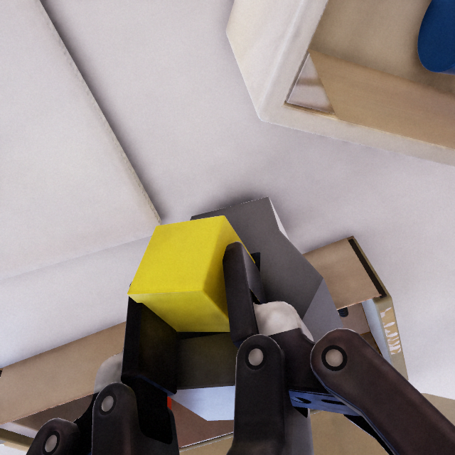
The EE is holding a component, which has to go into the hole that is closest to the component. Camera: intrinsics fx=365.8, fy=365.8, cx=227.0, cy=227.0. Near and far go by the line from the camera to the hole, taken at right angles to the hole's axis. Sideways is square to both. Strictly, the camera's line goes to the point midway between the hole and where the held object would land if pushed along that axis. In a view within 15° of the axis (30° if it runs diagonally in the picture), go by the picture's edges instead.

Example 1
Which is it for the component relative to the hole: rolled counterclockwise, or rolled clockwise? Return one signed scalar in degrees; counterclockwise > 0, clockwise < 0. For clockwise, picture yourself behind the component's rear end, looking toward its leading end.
-9
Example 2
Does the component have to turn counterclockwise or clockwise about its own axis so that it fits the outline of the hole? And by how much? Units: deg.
counterclockwise, 9°
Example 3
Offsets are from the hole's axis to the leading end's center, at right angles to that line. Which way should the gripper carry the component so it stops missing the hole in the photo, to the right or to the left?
It should carry it to the right.
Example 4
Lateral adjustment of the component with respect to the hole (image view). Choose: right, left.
Right
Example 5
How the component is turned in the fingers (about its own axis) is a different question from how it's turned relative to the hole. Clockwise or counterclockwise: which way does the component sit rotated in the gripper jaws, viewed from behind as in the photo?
Clockwise
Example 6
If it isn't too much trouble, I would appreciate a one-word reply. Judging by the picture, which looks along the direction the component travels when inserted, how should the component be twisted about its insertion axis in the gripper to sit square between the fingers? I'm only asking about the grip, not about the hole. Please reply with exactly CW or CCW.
CCW
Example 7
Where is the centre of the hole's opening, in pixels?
[219, 294]
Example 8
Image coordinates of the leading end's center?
[214, 296]
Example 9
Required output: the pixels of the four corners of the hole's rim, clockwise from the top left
[188, 266], [260, 251], [259, 329], [175, 340]
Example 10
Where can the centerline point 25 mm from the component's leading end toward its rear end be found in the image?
[182, 260]
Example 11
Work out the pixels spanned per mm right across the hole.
2.6
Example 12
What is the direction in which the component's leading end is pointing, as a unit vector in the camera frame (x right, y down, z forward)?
[0.42, 0.62, 0.66]
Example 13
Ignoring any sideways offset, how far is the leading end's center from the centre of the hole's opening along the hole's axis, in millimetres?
1.0 mm
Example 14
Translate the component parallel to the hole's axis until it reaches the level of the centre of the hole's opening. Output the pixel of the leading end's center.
[215, 297]
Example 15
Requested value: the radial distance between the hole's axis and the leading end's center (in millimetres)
2.1 mm
